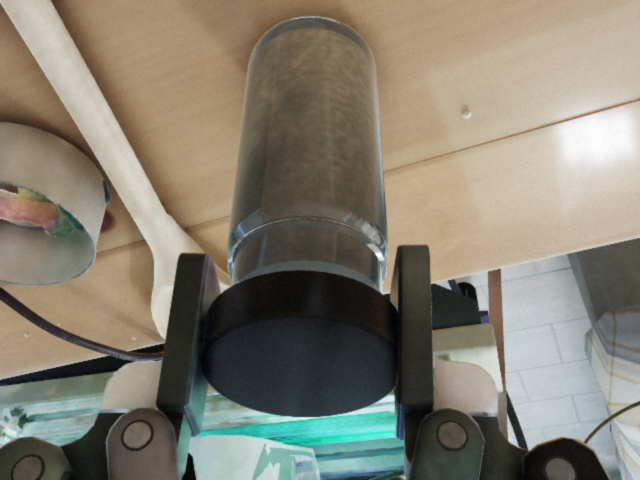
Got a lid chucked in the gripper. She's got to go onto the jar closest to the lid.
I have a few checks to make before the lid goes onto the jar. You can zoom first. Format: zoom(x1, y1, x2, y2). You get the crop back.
zoom(130, 160, 450, 480)
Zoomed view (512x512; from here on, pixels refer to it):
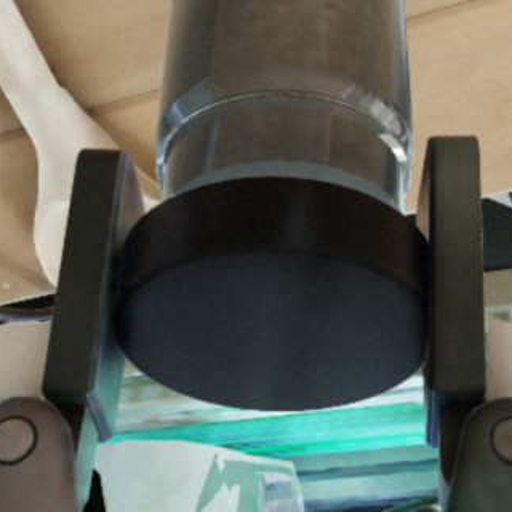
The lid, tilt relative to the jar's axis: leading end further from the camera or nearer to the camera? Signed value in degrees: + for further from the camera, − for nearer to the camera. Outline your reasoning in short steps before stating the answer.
If it were straight, the lid would be seen about 60° from end-on
It's seen about 57° from end-on
Its tail end leans 60 - 57 = 3° nearer to the camera, so its leading end points further from the camera
=> 3
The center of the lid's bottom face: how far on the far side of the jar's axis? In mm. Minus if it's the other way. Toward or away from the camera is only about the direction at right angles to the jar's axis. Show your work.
Leading end at (277, 271), jar at (282, 232)
Gap along the axis ≈ 7.8 mm
Pushed straight on, it lands at (279, 223)
Its miss has a component of 8.7 px nearer to the camera
Scale that way ≈ 3.68 px/mm
Offset = 8.7 / 3.68 = 2.4 mm
=> -2.4
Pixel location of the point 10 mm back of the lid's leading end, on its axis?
(275, 335)
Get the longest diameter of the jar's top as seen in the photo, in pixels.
246 px
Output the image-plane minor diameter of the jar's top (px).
130 px
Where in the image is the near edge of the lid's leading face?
(280, 174)
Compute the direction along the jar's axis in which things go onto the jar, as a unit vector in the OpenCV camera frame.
[0.01, -0.79, 0.61]
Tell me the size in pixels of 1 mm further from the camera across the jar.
3.6
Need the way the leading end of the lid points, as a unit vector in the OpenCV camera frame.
[0.01, -0.76, 0.65]
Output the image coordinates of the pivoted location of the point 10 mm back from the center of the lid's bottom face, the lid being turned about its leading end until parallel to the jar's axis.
(276, 337)
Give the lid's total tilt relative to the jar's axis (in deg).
3 deg
